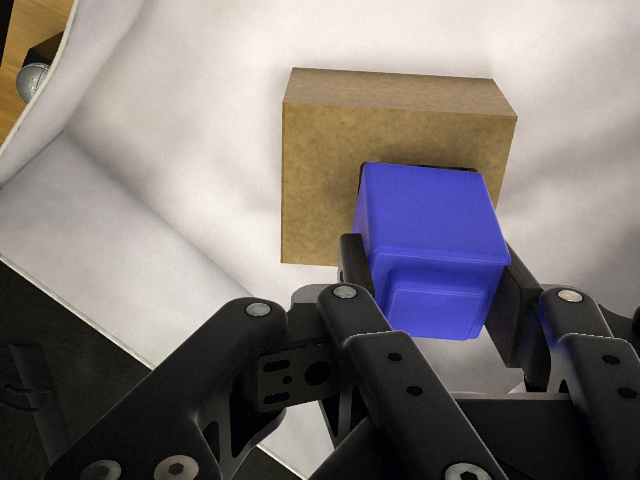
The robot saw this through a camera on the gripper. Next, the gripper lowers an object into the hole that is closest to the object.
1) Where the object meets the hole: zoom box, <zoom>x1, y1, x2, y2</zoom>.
<zoom>290, 100, 600, 410</zoom>
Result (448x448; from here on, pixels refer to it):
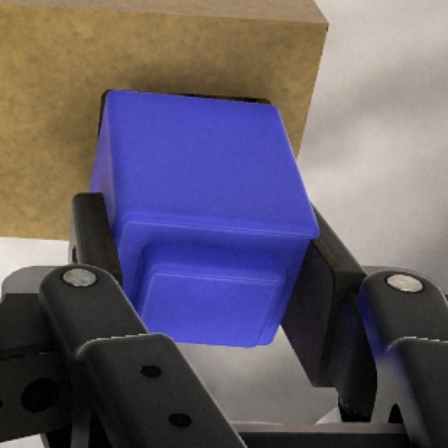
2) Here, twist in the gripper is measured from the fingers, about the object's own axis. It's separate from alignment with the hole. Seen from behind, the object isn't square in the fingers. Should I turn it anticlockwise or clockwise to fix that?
anticlockwise
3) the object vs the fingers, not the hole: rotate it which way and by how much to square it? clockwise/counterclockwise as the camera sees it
counterclockwise, 4°
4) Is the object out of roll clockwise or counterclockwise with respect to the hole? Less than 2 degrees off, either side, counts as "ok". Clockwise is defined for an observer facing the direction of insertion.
clockwise
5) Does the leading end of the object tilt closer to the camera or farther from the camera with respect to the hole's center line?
closer
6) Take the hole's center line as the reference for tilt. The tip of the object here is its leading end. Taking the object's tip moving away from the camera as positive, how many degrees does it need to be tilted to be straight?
9°
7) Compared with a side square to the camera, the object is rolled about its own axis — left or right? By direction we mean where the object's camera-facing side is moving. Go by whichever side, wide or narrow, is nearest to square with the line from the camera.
right
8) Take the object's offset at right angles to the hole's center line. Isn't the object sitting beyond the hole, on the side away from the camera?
No
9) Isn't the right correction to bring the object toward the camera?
No
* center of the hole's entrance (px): [177, 160]
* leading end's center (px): [177, 154]
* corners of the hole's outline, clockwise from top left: [102, 88], [273, 98], [246, 225], [90, 215]
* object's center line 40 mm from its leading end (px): [201, 289]
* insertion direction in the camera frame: [0.04, -0.53, 0.84]
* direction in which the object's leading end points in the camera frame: [0.01, -0.66, 0.76]
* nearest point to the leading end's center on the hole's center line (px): [179, 171]
